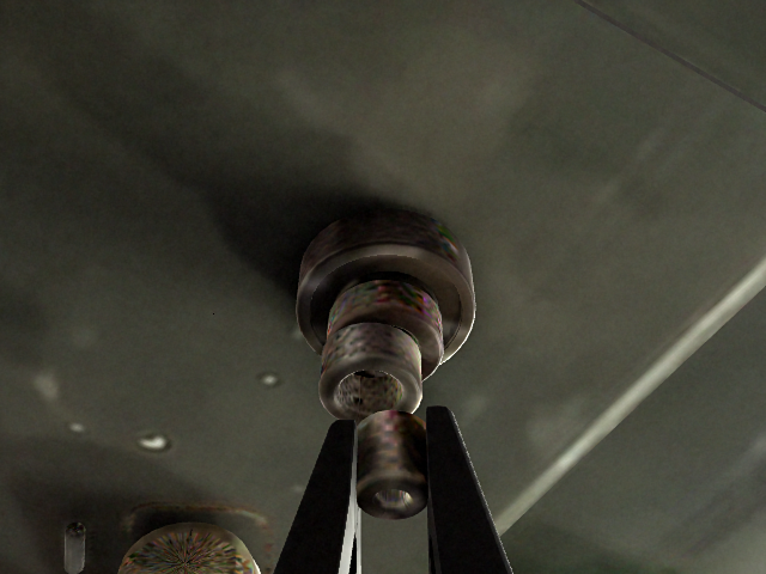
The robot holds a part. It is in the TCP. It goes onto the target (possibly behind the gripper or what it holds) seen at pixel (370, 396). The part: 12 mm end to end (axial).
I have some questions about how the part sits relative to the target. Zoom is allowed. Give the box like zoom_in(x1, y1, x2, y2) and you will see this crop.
zoom_in(250, 280, 530, 560)
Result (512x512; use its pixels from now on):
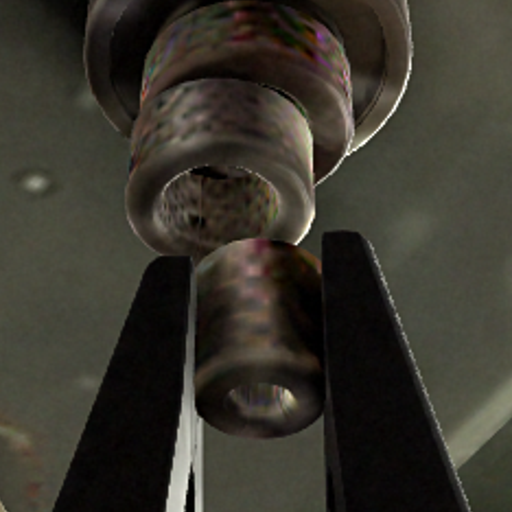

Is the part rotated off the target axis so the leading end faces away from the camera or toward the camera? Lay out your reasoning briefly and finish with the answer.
If it were straight, the part would be seen about 49° from end-on
It's seen about 53° from end-on
Its rear end leans 53 - 49 = 4° away from the camera, so its leading end points toward the camera
Answer: Toward

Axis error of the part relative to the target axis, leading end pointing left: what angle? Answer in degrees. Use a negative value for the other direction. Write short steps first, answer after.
Leading end at (260, 275)
10 mm back along its center line: (261, 379)
If it were straight, that would be at (261, 373)
The difference has a component of 0.3 px right
At about 12.87 px/mm, that's 0.3 / 12.87 = 0.0 mm
Its rear end leans asin(0.0 / 10) = 0° that way
Answer: 0

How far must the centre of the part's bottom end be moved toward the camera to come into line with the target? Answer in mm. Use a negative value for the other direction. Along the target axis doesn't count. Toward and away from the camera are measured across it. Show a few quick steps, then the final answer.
Leading end at (260, 275), target at (220, 213)
Gap along the axis ≈ 4.7 mm
Pushed straight on, it lands at (260, 233)
Its miss has a component of 19.0 px away from the camera
Scale that way ≈ 8.21 px/mm
Offset = 19.0 / 8.21 = 2.3 mm
Answer: 2.3
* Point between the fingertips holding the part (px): (258, 280)
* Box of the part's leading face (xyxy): [192, 232, 328, 315]
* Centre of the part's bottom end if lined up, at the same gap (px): (219, 255)
